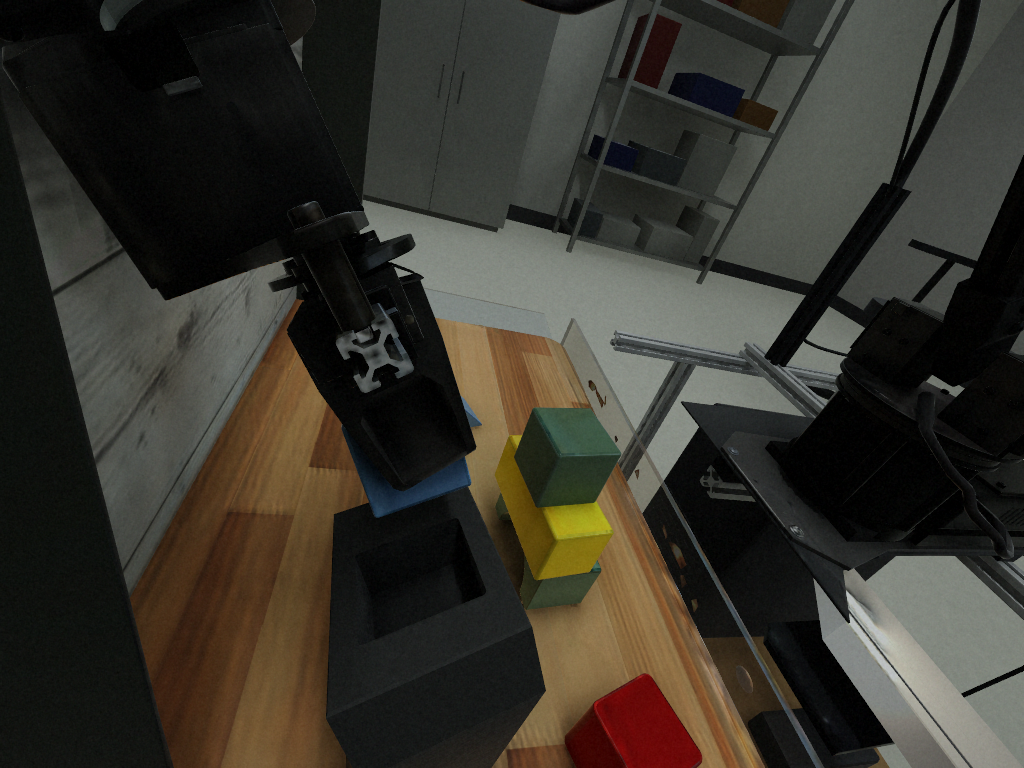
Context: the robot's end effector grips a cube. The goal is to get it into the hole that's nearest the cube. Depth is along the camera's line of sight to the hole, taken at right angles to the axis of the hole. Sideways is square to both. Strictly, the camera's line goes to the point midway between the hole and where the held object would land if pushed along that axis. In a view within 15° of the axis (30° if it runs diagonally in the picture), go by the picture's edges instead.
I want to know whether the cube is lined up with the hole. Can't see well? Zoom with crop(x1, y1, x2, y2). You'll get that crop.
crop(270, 420, 570, 720)
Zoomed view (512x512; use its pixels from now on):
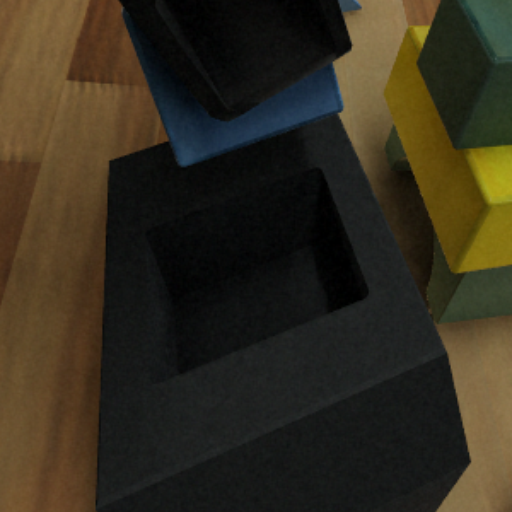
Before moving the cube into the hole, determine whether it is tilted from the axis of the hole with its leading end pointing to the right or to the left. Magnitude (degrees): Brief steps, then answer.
Leading end at (254,99)
10 mm back along its center line: (239,53)
If it were straight, that would be at (240,53)
The difference has a component of 0.4 px to the left
At about 5.76 px/mm, that's 0.4 / 5.76 = 0.1 mm
Its rear end leans asin(0.1 / 10) = 1° that way, so its leading end points to the right
Answer: 1° right
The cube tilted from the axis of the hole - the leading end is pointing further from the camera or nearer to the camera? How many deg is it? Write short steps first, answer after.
Leading end at (254,99)
10 mm back along its center line: (239,53)
If it were straight, that would be at (240,53)
The difference has a component of 0.6 px further from the camera
At about 2.67 px/mm, that's 0.6 / 2.67 = 0.2 mm
Its rear end leans asin(0.2 / 10) = 1° that way, so its leading end points nearer to the camera
Answer: 1° nearer
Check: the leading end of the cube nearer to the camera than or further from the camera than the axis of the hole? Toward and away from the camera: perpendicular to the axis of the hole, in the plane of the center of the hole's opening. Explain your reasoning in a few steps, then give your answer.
Leading end at (254,99), hole at (248,260)
Gap along the axis ≈ 19.2 mm
Pushed straight in, it lands at (278,180)
Its miss has a component of 62.4 px further from the camera
Scale that way ≈ 3.63 px/mm
Offset = 62.4 / 3.63 = 17.2 mm
Answer: Further
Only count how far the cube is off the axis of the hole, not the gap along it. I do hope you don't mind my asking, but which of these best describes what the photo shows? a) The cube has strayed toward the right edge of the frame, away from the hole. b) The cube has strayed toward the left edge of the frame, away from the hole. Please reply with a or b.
a
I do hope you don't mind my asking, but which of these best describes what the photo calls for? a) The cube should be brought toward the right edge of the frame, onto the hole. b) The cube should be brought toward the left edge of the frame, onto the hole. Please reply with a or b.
b
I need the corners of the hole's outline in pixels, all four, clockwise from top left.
(145,229), (321,165), (370,296), (149,387)
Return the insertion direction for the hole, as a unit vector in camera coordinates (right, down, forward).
[0.17, 0.90, 0.40]
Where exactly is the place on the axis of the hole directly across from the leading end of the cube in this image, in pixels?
(218,172)
